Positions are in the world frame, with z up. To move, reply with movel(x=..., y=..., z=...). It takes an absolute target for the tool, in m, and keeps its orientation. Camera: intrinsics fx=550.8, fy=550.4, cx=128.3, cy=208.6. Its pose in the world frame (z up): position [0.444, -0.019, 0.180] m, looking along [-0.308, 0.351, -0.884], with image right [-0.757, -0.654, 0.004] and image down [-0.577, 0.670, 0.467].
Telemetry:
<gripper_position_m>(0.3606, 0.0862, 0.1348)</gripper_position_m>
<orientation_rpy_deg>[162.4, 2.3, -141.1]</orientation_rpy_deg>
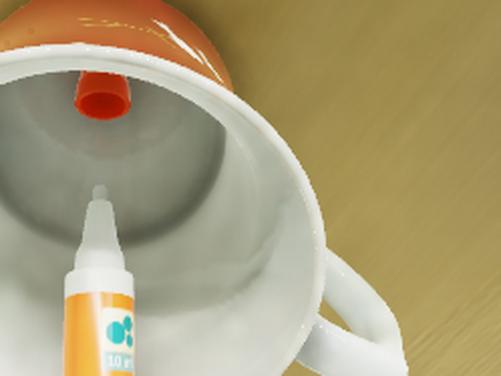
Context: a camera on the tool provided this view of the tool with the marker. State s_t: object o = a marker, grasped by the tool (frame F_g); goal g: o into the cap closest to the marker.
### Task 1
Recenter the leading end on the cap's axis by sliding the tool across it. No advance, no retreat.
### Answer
movel(x=0.3615, y=0.0846, z=0.1363)
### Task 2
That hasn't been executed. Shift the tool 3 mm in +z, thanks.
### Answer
movel(x=0.3606, y=0.0862, z=0.1378)
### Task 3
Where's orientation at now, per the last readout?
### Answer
[162.4, 2.3, -141.1]
